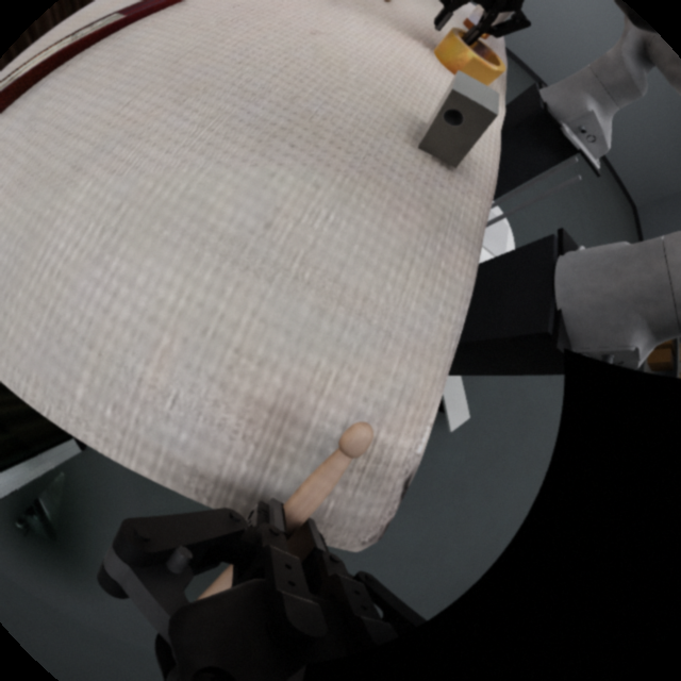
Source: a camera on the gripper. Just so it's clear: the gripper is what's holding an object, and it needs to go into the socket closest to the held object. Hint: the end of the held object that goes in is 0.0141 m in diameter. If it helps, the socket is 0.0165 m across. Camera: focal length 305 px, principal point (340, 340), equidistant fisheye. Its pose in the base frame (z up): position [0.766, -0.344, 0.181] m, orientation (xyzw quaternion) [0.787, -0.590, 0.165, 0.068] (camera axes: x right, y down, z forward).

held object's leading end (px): (368, 424)
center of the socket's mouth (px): (453, 117)
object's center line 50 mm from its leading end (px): (309, 496)
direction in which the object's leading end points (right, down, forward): [0.59, -0.80, -0.01]
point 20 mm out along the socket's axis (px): (450, 129)
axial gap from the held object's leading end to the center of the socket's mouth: 237 mm
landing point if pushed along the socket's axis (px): (460, 126)

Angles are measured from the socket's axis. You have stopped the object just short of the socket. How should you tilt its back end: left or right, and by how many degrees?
Right, 17°

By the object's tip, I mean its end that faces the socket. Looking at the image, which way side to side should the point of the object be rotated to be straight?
Left

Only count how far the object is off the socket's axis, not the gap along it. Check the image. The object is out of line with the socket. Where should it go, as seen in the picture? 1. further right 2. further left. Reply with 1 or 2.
2

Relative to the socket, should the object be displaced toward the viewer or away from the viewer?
Toward the viewer

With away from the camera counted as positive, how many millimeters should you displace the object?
-7 mm

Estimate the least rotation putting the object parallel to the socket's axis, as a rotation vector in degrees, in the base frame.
[2, 16, 11]

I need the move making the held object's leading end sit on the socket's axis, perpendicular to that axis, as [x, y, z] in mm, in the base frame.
[1.1, 9.3, 2.9]

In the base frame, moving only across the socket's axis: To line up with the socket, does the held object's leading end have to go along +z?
yes

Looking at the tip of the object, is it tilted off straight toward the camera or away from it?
Toward
